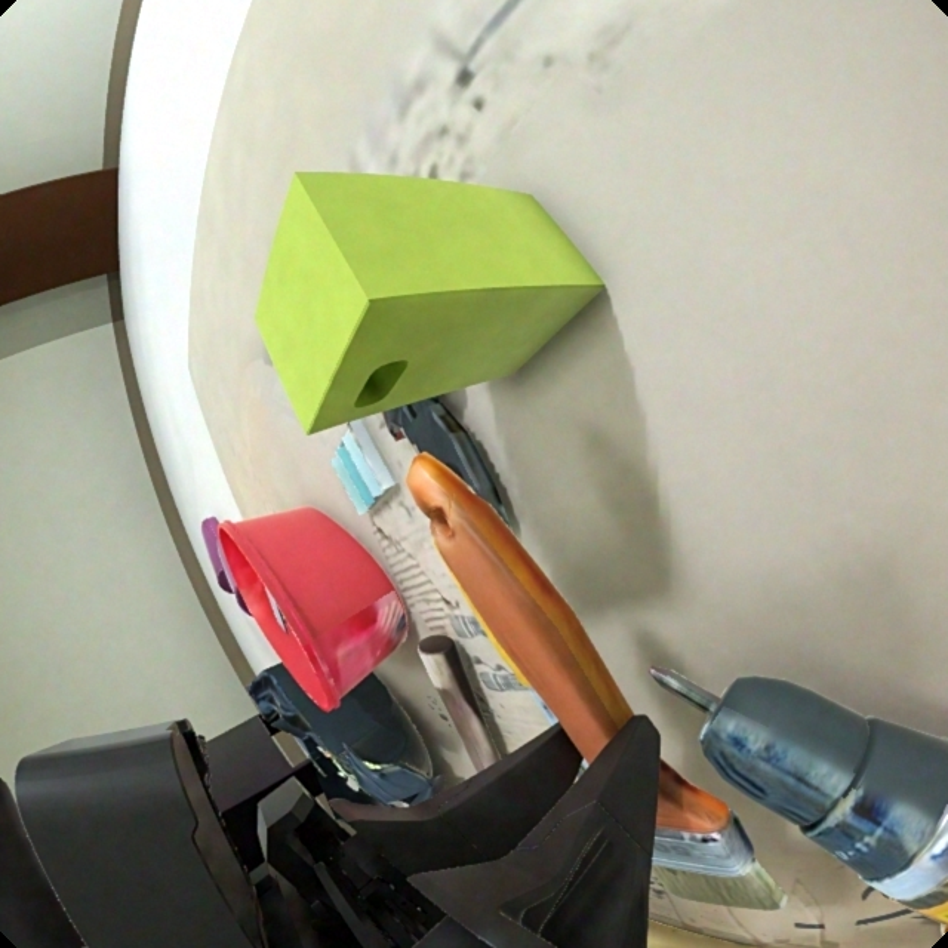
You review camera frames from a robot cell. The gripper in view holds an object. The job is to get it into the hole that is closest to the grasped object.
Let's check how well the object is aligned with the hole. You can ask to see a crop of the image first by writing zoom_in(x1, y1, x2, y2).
zoom_in(150, 230, 660, 740)
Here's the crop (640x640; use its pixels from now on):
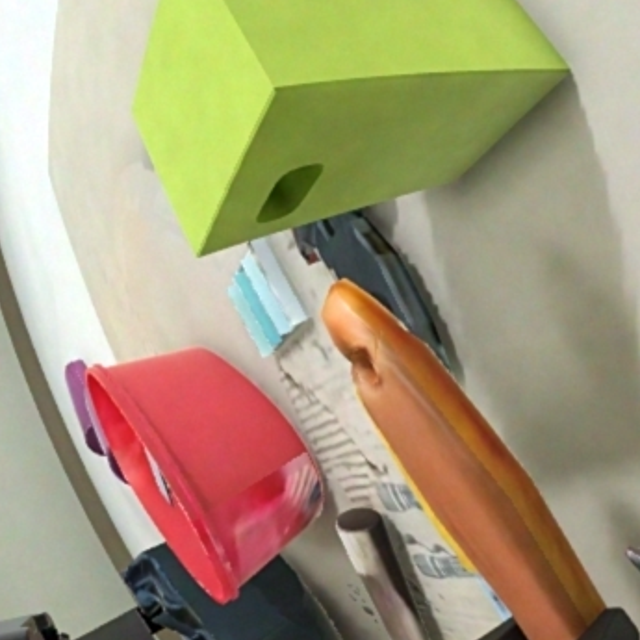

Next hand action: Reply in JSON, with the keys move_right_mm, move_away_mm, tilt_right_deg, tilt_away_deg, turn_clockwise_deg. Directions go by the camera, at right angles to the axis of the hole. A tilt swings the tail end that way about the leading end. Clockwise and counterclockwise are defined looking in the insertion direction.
{"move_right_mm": 0.8, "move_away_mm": 6.1, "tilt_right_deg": -4, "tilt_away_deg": -3, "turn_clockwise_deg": 0}

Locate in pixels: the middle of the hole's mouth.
(288, 194)

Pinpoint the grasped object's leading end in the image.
(334, 284)

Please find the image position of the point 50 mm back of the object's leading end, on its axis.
(466, 483)

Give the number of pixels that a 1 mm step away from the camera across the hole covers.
1.6

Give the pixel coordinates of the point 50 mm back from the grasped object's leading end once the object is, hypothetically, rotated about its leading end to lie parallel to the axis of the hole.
(455, 493)

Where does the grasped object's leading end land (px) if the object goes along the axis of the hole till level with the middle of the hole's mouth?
(280, 187)

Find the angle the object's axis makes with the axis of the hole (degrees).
5°
